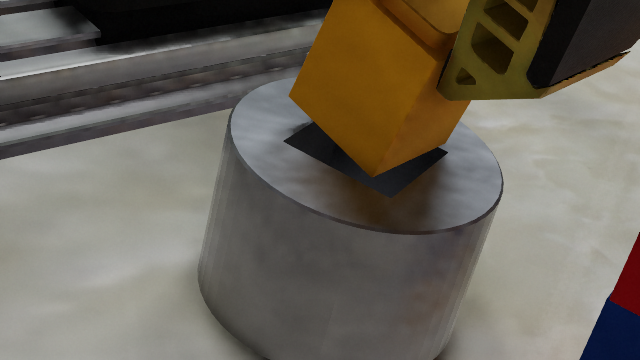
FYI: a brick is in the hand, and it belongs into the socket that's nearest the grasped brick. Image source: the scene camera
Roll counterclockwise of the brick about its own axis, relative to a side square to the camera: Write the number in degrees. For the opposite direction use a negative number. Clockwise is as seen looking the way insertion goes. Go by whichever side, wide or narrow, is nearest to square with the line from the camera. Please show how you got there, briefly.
Across its leading end, its midline runs from (327, 81) to (410, 160)
Square to the camera, that would run from (314, 91) to (421, 149)
So it's rolled about 25° clockwise
Answer: -25
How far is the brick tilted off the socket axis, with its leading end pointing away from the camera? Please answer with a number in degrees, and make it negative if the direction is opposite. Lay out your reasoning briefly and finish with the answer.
If it were straight, the brick would be seen about 61° from end-on
It's seen about 55° from end-on
Its back end leans 61 - 55 = 6° towards the camera, so its leading end points away from the camera
Answer: 6
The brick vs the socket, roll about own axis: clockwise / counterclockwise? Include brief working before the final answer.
Across its leading end, its midline runs from (327, 81) to (410, 160)
Matched to the socket, that would run from (321, 84) to (415, 156)
So it's rolled about 10° clockwise
Answer: clockwise
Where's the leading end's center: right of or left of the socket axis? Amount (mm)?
1.8 mm left
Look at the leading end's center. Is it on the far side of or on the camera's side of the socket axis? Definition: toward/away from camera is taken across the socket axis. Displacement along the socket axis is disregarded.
far side
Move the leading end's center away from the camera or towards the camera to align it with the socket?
towards
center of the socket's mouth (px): (367, 146)
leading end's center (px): (368, 120)
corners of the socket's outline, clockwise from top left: (282, 141), (346, 100), (448, 152), (391, 198)
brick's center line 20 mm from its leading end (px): (399, 62)
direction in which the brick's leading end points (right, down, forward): [-0.36, 0.69, 0.63]
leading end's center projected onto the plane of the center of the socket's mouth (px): (363, 134)
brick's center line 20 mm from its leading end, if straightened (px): (386, 52)
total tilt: 13°
